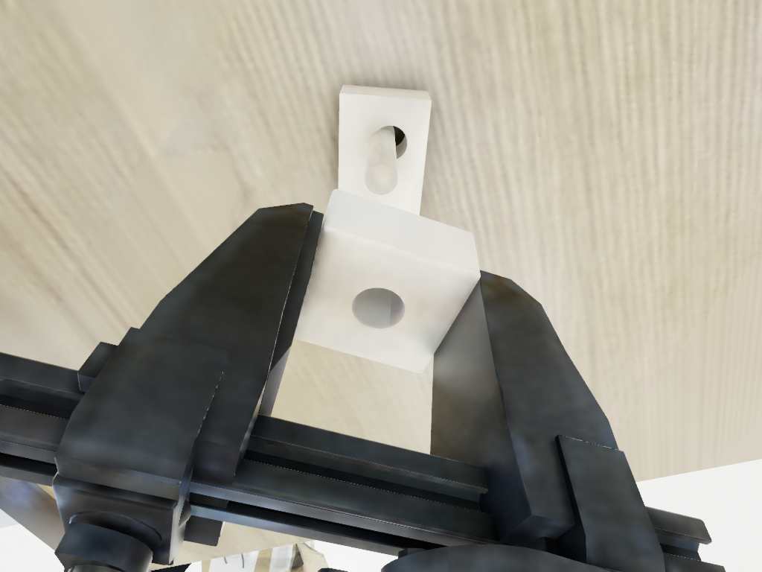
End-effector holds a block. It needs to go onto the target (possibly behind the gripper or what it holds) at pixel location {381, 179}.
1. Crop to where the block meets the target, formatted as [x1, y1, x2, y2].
[290, 60, 590, 360]
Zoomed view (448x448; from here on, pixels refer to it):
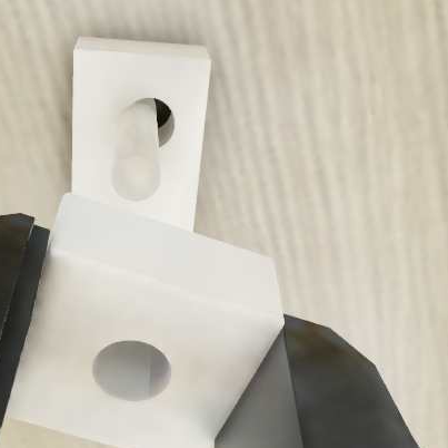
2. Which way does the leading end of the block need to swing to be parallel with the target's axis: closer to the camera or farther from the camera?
farther
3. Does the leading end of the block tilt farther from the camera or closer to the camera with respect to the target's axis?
closer
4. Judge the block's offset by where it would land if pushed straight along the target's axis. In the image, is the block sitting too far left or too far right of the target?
Right
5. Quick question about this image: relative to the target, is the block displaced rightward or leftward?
It's displaced rightward.
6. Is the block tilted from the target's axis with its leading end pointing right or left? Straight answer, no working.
right
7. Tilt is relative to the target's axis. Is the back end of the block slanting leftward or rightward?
It slants leftward.
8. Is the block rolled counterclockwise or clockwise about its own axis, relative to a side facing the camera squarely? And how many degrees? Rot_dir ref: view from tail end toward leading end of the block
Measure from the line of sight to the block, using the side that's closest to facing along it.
clockwise, 14°
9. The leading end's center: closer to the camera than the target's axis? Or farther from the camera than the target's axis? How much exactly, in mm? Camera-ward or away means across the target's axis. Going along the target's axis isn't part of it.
farther, 7.1 mm
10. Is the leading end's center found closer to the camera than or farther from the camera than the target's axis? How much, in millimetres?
farther, 7.1 mm
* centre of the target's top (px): (135, 178)
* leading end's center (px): (138, 306)
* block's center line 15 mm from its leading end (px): (132, 373)
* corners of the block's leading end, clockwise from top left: (65, 188), (275, 256), (197, 401), (17, 349)
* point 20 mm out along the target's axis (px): (135, 222)
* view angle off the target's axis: 20°
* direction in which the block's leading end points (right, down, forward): [0.06, -0.62, 0.78]
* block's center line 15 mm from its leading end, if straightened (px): (138, 364)
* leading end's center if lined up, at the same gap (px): (134, 262)
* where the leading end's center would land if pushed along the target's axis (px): (138, 215)
